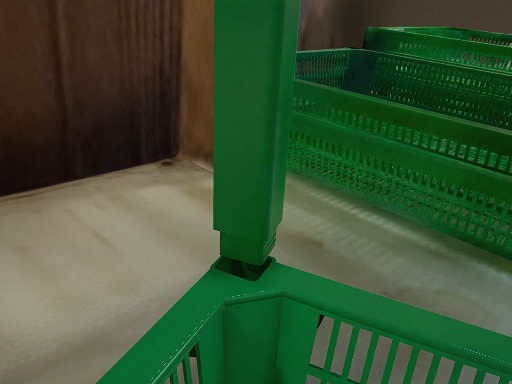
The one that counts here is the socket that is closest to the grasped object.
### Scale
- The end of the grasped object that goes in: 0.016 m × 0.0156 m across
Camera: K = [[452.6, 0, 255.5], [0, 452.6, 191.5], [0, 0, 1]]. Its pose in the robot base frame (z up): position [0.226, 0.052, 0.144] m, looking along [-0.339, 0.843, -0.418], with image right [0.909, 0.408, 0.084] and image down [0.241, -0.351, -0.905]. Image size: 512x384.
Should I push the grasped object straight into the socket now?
No. Tilt the grasped object's rear end 2° to the right and 2° away from the viewer, pivoting on its bottom. Roll it 3° clockwise, as seen from its rear end. Shift the grasped object 1.2 mm to the left and 4.4 mm toward the viewer. Then push it straight in.

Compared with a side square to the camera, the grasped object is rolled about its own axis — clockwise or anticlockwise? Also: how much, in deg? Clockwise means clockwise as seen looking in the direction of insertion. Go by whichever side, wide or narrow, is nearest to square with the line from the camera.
21° clockwise

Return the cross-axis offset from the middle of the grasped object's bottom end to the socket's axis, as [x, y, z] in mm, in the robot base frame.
[0.6, -4.5, 0.0]

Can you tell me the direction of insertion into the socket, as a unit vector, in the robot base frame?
[0.00, 0.00, -1.00]

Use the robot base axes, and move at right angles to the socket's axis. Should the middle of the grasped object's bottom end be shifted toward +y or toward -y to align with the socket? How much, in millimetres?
4.5 mm -y
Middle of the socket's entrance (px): (244, 263)
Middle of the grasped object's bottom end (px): (248, 249)
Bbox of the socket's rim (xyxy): [212, 246, 273, 282]
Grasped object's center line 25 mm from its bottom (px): (251, 187)
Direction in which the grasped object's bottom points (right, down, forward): [-0.05, 0.89, 0.45]
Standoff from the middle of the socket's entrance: 3.0 mm
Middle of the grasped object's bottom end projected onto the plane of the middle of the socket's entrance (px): (248, 256)
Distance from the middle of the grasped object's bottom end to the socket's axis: 4.6 mm
